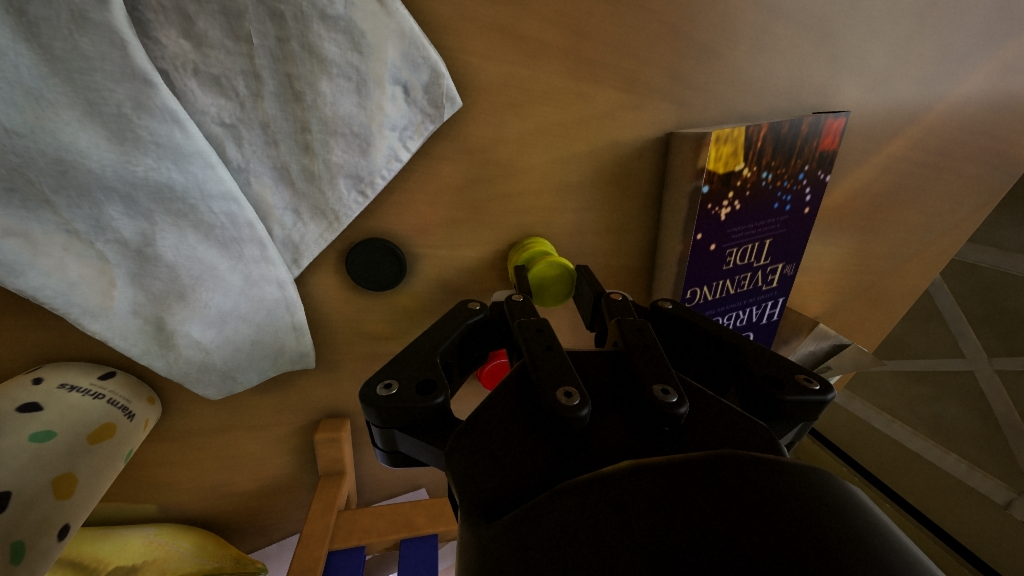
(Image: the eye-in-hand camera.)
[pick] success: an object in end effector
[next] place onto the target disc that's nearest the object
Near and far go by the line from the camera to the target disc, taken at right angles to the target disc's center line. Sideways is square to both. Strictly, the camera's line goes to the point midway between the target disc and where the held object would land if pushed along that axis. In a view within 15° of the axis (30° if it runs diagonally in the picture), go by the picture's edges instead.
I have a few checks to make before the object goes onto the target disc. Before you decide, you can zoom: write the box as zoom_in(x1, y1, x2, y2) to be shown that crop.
zoom_in(470, 200, 610, 340)
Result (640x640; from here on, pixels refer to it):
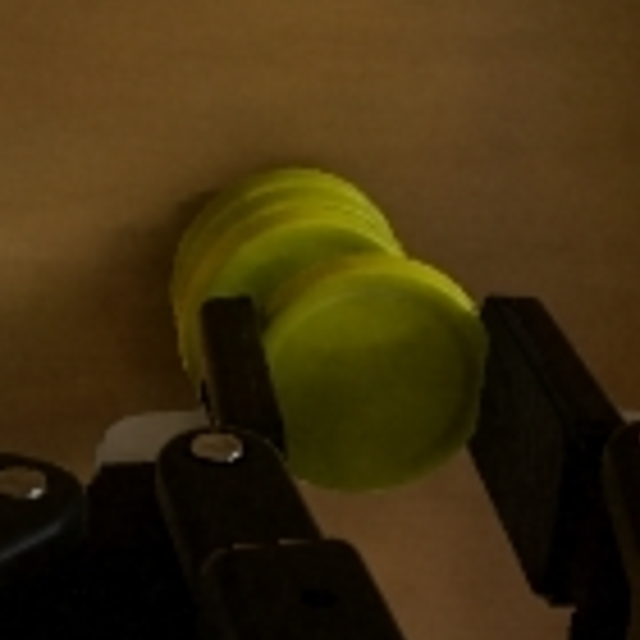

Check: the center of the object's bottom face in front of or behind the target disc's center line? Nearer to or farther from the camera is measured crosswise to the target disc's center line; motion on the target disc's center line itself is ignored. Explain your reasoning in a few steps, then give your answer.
Leading end at [361, 366], target disc at [306, 336]
Gap along the axis ≈ 5.9 mm
Pushed straight on, it lands at [346, 347]
Its miss has a component of 31.8 px away from the viewer
Scale that way ≈ 6.6 px/mm
Offset = 31.8 / 6.6 = 4.8 mm
So: Behind

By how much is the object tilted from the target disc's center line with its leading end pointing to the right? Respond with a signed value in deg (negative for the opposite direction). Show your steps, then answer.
Leading end at [361, 366]
10 mm back along its center line: [373, 404]
If it were straight, that would be at [388, 402]
The difference has a component of 13.2 px to the left
At about 8.35 px/mm, that's 13.2 / 8.35 = 1.6 mm
Its back end leans asin(1.6 / 10) = 9° that way, so its leading end points to the right
So: +9
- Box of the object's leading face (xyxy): [236, 250, 485, 473]
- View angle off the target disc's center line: 30°
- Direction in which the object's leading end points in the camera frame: [-0.04, -0.48, 0.88]
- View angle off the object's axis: 29°
